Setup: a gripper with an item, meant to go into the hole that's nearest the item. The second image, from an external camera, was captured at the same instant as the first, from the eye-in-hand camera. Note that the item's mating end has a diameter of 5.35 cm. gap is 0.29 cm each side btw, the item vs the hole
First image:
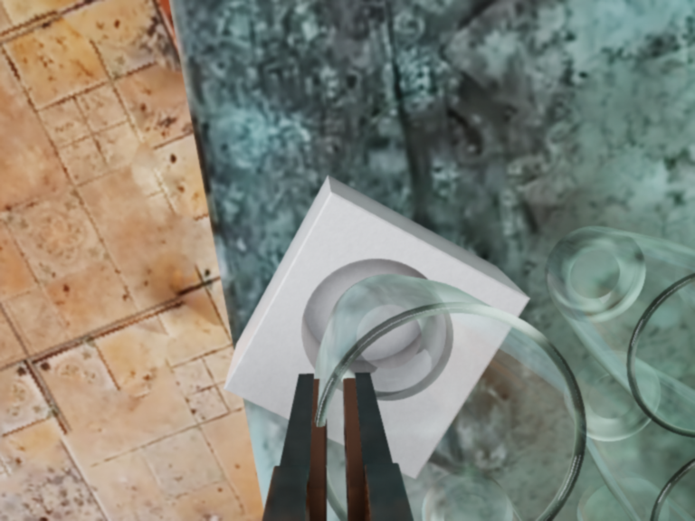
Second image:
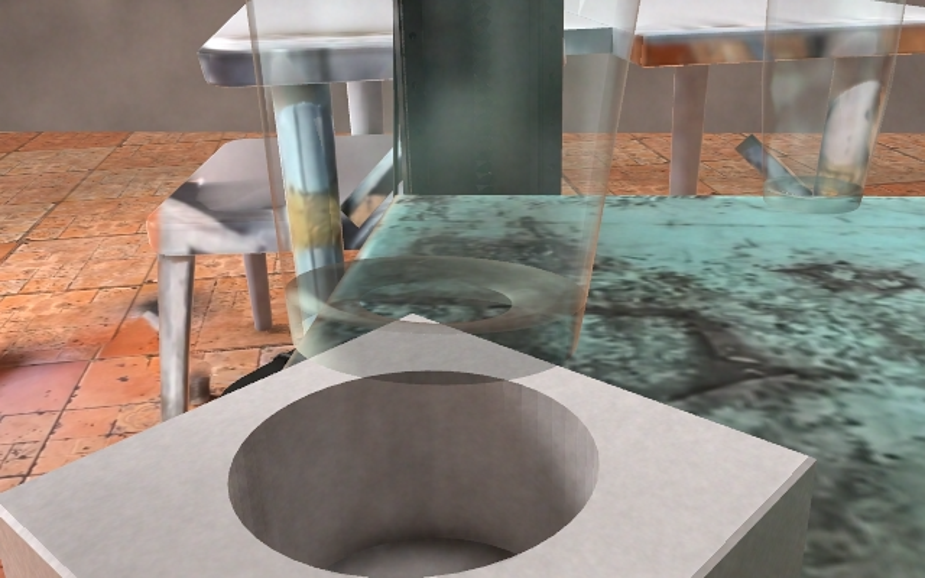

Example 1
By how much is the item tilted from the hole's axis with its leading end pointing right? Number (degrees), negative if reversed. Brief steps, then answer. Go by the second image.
Leading end at [435, 335]
30 mm back along its center line: [440, 145]
If it were straight, that would be at [427, 149]
The difference has a component of 14.5 px right
At about 6.72 px/mm, that's 14.5 / 6.72 = 2.2 mm
Its tail end leans asin(2.2 / 30) = 4° that way, so its leading end points left
Answer: -4

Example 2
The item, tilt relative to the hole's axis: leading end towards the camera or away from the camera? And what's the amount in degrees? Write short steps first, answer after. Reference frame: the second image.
If it were straight, the item would be seen about 65° from end-on
It's seen about 72° from end-on
Its tail end leans 72 - 65 = 7° away from the camera, so its leading end points towards the camera
Answer: Towards, 7°

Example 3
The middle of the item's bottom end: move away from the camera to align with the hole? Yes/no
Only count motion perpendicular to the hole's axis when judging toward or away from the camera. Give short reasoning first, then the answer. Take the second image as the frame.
The second image: leading end at [435, 335], hole at [415, 454]
The first image: leading end at [386, 333], hole at [375, 329]
Let g be the gap along the axis, d the offset away from the second image's camera, and s the offset to the right in the second image
s ≈ 4.2 mm
In the second image it looks 18.5 mm out along the axis: 0.84 g + 0.54 d - 0.01 s = 18.5
In the first image it looks 2.4 mm out along the axis: 0.35 g - 0.93 d - 0.05 s = 2.4
Solving: g = 19.2 mm, d = 4.4 mm
Answer: No
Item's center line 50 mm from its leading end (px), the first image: [410, 370]
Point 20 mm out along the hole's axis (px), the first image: [379, 348]
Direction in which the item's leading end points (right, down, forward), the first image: [-0.08, -0.11, 0.99]
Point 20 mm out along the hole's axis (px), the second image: [408, 343]
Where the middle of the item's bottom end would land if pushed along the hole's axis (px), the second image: [439, 438]
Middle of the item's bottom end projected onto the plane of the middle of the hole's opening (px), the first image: [381, 316]

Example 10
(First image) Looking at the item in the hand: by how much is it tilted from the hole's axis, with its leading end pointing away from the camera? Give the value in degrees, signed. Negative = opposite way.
+7

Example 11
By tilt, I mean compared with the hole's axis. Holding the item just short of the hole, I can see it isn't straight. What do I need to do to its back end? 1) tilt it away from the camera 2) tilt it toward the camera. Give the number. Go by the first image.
1

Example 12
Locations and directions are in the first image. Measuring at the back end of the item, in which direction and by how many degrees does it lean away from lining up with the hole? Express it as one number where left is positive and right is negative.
-4°

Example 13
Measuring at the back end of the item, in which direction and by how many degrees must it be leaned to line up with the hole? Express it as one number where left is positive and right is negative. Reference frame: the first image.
+4°
